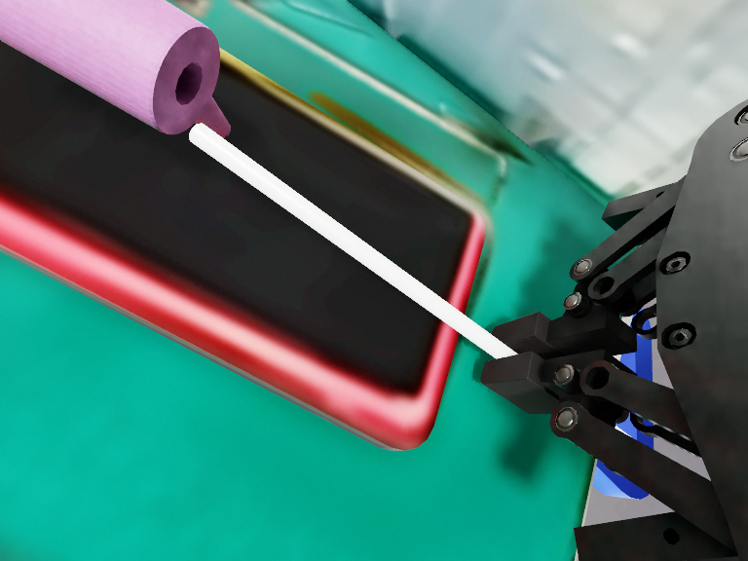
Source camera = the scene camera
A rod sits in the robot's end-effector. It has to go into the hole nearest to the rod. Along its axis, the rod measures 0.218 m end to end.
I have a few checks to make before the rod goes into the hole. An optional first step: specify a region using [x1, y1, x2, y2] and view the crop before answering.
[120, 20, 300, 200]
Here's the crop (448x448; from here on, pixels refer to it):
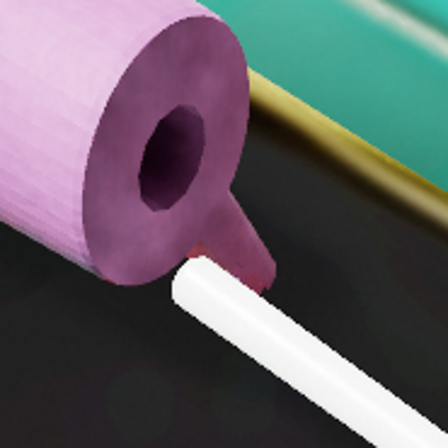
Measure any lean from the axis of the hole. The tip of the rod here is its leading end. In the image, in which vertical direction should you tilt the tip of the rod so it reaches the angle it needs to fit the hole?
Down
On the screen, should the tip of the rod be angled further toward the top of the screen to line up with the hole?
No
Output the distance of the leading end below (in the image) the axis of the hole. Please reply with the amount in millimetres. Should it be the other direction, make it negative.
7.7
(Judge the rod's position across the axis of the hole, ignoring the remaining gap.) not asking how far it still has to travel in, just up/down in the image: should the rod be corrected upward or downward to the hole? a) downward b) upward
b
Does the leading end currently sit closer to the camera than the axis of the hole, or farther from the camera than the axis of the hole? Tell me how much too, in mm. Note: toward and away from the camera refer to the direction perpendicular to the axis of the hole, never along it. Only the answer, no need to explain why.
farther, 2.8 mm
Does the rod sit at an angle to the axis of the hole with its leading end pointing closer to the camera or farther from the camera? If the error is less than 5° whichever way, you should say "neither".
closer
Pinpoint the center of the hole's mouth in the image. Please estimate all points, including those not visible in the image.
(173, 159)
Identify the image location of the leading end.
(184, 275)
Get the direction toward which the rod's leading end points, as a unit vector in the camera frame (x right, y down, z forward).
[-0.79, -0.56, -0.26]
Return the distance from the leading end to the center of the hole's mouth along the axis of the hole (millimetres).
3.2 mm
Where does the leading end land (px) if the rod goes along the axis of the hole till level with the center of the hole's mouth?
(148, 254)
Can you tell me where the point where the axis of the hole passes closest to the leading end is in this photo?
(209, 181)
